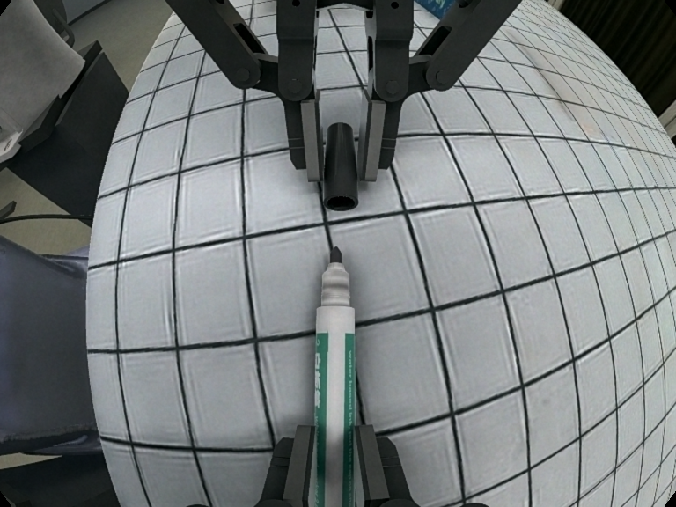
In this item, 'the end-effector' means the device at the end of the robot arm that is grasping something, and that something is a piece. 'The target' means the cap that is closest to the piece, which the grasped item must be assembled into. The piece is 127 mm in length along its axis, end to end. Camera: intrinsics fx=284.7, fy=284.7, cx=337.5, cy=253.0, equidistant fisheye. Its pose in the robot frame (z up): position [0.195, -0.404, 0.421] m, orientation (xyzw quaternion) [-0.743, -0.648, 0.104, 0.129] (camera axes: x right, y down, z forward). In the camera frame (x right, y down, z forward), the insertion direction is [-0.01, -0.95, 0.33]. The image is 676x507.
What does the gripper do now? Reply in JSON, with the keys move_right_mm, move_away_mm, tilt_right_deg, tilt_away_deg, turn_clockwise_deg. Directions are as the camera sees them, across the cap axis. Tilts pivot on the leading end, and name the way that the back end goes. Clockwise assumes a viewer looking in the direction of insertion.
{"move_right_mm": 2.2, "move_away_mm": -2.2, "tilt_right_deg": 1, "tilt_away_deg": 1, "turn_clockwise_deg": 0}
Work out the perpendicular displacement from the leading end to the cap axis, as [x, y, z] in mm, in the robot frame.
[0.3, 2.2, 2.3]
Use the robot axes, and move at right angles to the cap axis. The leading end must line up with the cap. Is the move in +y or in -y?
+y
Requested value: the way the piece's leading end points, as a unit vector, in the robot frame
[-0.99, 0.14, -0.01]
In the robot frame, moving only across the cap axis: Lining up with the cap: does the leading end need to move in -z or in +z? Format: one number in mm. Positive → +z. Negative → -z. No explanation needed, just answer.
2.3
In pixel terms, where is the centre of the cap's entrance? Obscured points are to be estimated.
(340, 203)
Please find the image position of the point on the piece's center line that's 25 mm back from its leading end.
(335, 306)
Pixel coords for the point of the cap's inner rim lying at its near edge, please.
(340, 196)
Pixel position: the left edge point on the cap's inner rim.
(327, 203)
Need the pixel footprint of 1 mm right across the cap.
2.3
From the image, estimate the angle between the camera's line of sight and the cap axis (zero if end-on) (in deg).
61
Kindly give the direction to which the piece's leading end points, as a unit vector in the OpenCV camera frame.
[0.00, -0.94, 0.33]
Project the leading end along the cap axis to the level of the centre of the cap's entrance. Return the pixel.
(335, 205)
